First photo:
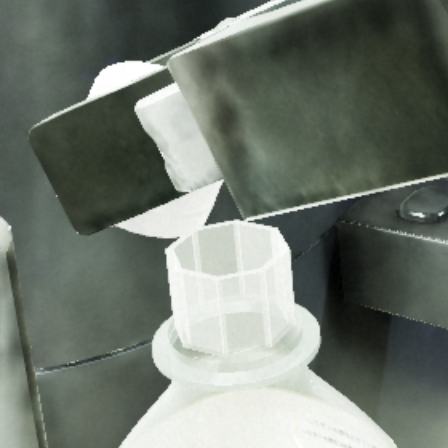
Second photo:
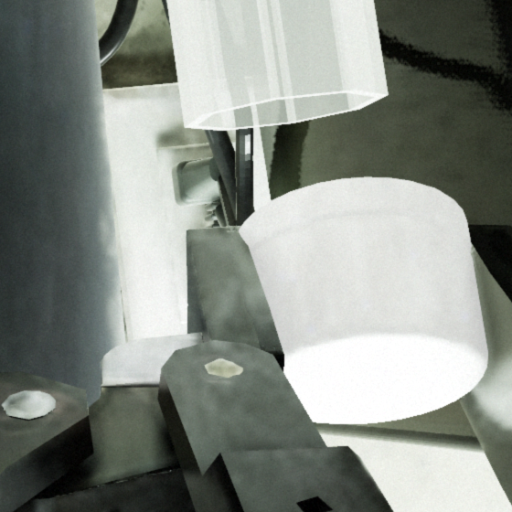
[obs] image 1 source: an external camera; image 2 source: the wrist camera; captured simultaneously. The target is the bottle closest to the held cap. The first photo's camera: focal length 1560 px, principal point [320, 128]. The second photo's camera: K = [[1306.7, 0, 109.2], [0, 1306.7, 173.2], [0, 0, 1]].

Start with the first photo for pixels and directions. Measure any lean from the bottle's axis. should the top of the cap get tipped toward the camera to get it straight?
no

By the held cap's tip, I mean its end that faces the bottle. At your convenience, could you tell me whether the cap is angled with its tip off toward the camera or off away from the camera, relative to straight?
Away

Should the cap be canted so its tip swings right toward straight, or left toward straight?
Right

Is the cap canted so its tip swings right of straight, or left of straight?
Left

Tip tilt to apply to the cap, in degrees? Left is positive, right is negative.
-27°

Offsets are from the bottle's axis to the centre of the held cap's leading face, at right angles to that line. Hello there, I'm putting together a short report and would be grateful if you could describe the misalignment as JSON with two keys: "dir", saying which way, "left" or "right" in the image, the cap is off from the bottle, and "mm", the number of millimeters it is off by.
{"dir": "left", "mm": 16.1}

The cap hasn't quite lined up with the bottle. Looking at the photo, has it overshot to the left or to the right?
It has overshot to the left.

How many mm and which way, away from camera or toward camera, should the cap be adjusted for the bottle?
0.9 mm away from the camera.

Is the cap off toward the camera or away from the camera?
toward the camera

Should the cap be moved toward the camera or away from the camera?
away from the camera
